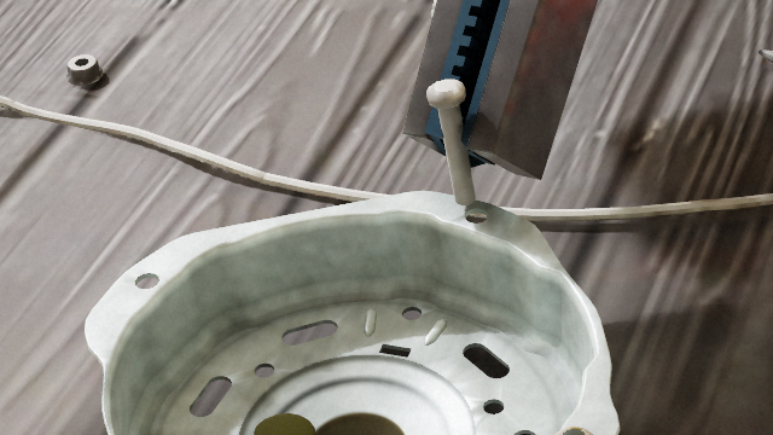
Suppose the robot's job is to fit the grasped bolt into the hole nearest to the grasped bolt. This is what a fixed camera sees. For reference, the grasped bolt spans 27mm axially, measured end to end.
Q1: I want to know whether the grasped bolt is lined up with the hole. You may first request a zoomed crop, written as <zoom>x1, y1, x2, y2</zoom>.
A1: <zoom>340, 40, 560, 260</zoom>
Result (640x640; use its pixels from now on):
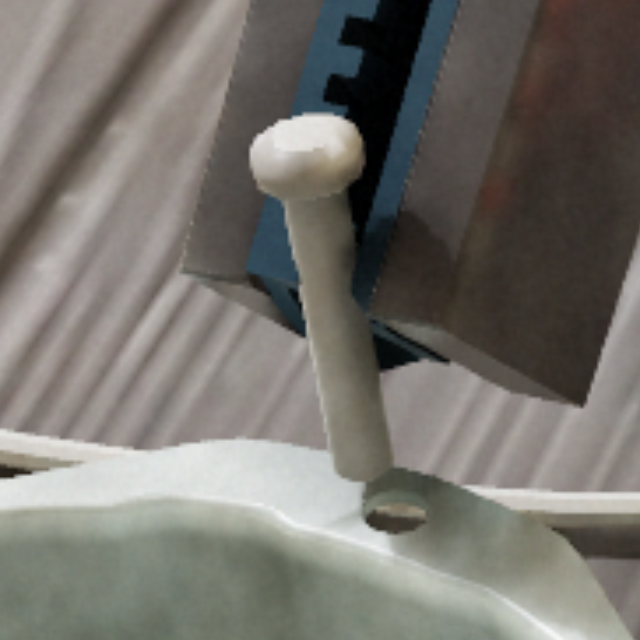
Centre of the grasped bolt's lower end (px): (364, 469)
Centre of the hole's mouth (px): (396, 511)
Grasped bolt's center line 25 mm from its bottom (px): (309, 165)
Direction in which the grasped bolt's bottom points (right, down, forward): [0.17, 0.78, 0.61]
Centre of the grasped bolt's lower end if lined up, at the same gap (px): (395, 492)
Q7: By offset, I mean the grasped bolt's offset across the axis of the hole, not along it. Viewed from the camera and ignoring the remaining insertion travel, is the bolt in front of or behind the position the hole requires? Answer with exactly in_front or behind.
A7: behind
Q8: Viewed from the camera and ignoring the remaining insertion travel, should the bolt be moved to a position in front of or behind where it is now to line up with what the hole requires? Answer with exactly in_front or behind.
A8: in_front
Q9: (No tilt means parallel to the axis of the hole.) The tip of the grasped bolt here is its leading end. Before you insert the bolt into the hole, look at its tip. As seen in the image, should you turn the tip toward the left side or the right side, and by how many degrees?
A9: The left side, 5 degrees
